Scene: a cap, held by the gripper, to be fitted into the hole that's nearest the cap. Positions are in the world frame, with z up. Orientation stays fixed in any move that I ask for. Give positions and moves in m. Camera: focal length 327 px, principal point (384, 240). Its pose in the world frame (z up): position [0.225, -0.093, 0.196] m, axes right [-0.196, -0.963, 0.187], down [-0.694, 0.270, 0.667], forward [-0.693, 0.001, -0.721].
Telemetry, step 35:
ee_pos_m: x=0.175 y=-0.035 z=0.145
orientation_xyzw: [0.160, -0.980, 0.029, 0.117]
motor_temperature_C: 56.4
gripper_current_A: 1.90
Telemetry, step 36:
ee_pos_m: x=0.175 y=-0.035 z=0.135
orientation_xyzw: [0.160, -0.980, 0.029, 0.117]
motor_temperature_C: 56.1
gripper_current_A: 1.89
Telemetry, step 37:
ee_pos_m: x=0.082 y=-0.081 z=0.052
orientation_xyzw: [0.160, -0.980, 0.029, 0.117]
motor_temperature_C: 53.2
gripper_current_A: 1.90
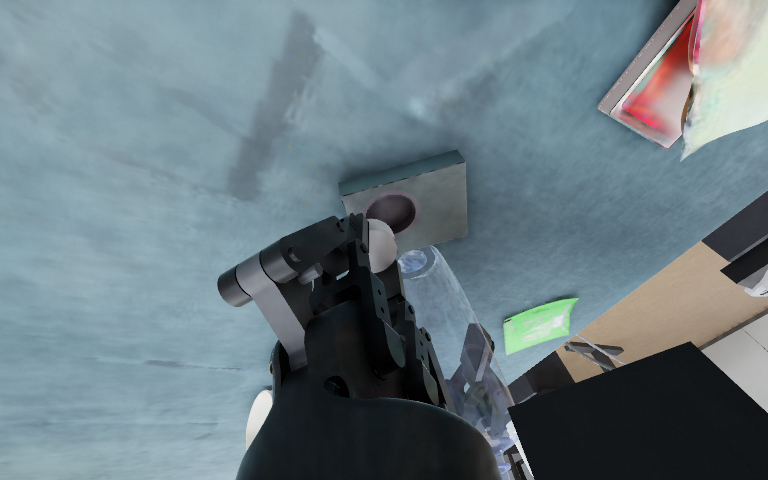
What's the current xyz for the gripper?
x=0.082 y=-0.081 z=0.052

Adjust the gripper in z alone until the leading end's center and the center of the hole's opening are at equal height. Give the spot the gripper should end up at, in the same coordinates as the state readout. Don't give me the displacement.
x=0.082 y=-0.081 z=0.028
